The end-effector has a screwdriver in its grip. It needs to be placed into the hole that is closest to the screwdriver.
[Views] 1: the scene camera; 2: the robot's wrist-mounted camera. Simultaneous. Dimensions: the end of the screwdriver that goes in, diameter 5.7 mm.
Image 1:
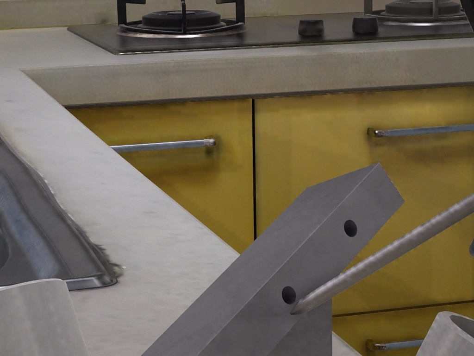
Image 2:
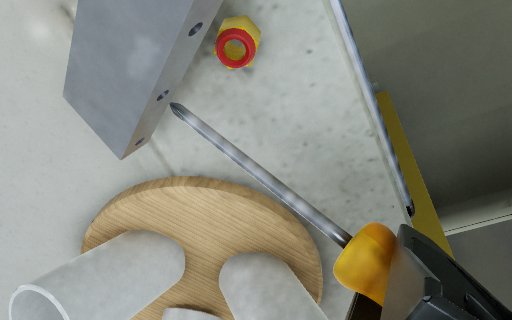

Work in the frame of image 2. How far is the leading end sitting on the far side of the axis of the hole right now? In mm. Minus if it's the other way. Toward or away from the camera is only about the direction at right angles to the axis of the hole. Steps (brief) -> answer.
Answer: Image 2: leading end at (169, 103), hole at (162, 95)
Image 1: leading end at (290, 313), hole at (288, 295)
Let g be the gap along the axis, d the offset away from image 2's camera, and s the offset to the right in image 2
s ≈ 0.1 mm
In image 2 it looks 4.7 mm out along the axis: 0.96 g + 0.27 d = 4.7
In image 1 it looks 6.7 mm across the axis (down is positive): 0.87 d + 0.5 s = 6.7
Solving: g = 2.7 mm, d = 7.6 mm
So: 7.6
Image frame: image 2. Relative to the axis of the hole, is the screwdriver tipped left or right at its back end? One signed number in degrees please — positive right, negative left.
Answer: 8
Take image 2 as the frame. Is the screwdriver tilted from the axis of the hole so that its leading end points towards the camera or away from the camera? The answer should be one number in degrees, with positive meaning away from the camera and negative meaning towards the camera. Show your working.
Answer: If it were straight, the screwdriver would be seen about 76° from end-on
It's seen about 54° from end-on
Its back end leans 76 - 54 = 22° towards the camera, so its leading end points away from the camera
So: 22
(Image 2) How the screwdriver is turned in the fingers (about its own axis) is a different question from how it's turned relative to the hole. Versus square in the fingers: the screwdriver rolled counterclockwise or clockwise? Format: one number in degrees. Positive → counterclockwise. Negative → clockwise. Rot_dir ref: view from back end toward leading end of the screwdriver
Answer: 25
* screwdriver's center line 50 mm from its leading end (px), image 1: (395, 249)
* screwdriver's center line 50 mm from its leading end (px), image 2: (248, 164)
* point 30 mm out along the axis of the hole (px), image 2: (208, 145)
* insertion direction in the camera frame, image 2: [-0.67, -0.74, 0.03]
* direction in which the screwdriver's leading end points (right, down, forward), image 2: [-0.73, -0.56, 0.39]
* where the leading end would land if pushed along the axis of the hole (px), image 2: (166, 98)
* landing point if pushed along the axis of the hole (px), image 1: (286, 314)
